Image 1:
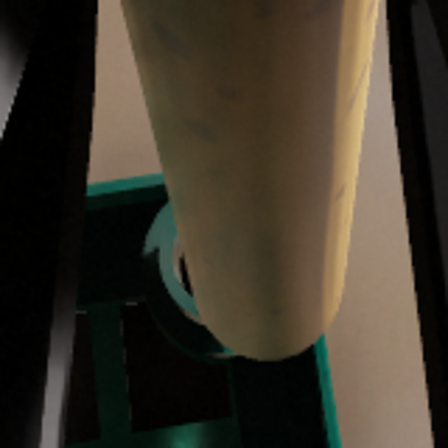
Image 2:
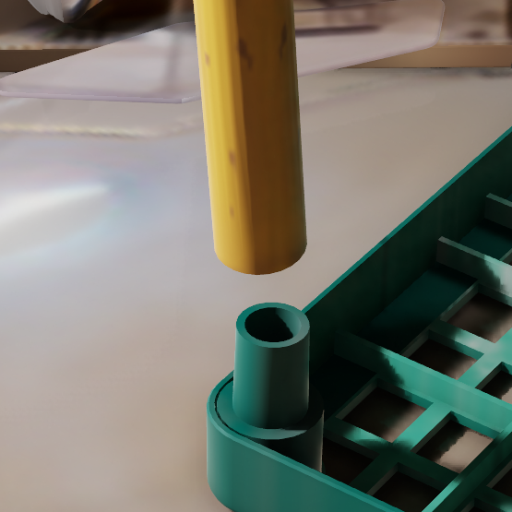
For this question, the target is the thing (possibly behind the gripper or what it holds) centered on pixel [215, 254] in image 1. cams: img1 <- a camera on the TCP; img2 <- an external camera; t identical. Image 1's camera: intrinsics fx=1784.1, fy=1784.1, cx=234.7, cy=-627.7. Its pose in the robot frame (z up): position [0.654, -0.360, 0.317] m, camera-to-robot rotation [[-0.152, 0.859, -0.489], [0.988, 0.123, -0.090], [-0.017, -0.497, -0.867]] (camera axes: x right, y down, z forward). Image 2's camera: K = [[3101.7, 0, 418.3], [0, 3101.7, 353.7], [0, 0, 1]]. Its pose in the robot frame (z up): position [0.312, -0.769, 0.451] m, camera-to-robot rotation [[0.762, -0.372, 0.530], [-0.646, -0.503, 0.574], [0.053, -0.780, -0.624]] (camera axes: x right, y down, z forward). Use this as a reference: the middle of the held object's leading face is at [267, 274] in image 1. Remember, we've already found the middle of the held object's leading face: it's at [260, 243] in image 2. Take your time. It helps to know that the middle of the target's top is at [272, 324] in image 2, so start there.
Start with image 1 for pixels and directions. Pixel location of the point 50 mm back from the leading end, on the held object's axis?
[261, 184]
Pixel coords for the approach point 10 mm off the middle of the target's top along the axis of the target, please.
[213, 249]
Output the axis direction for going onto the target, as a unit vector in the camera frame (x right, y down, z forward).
[0.02, 0.50, 0.87]
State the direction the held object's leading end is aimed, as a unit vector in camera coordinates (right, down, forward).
[0.03, 0.59, 0.80]
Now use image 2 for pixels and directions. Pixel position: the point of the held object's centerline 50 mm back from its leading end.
[247, 56]
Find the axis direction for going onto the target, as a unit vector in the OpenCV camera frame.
[-0.05, 0.78, 0.62]
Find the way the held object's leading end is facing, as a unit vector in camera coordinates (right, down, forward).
[0.02, 0.72, 0.69]
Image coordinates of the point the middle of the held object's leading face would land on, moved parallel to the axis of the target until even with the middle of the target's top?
[259, 303]
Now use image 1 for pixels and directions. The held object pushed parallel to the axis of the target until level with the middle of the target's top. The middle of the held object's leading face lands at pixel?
[267, 281]
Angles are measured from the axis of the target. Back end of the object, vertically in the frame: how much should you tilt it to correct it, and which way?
7°, down
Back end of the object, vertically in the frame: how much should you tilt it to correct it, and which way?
7°, down
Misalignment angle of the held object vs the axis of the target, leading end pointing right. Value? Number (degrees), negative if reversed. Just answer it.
0
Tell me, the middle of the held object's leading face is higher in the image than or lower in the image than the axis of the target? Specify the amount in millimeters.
lower, 3.2 mm
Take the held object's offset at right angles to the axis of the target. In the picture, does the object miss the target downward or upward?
It misses downward in the picture.
